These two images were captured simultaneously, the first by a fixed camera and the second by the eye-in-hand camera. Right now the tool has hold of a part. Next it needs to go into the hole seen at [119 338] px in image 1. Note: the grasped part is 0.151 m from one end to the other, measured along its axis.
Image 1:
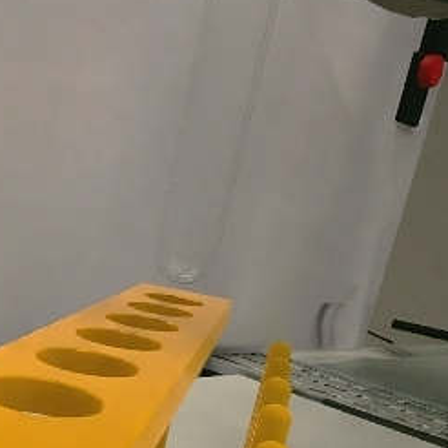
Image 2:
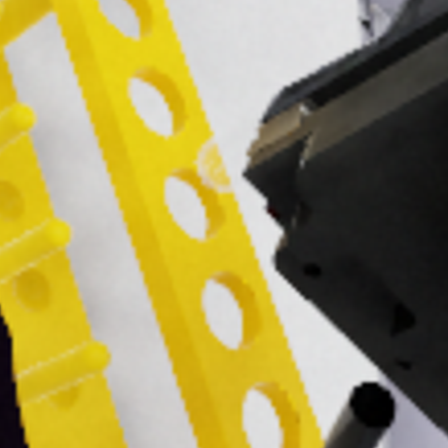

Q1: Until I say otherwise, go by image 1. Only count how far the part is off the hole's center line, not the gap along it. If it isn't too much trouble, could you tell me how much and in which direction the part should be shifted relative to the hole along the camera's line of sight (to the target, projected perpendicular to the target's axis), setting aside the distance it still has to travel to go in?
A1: 4.3 mm away from the camera
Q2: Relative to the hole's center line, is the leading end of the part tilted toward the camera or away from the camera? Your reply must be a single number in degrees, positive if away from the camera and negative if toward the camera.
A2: +1
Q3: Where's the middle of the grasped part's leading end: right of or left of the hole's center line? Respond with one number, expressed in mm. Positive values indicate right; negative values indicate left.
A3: +11.6
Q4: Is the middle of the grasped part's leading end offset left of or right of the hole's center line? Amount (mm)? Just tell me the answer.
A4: Right, 11.6 mm
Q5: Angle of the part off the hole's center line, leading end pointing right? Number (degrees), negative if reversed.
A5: -1
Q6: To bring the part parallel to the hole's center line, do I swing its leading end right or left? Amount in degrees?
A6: Right, 1°
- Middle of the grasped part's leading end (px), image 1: (178, 283)
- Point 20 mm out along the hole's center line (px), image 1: (134, 260)
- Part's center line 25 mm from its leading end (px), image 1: (202, 175)
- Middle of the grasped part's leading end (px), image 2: (206, 174)
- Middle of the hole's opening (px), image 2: (195, 202)
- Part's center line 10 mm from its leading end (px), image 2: (232, 159)
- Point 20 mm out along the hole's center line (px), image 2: (246, 175)
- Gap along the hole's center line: 16.7 mm
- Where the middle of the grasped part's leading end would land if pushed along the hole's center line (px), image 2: (163, 198)
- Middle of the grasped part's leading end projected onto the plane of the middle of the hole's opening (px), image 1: (164, 350)
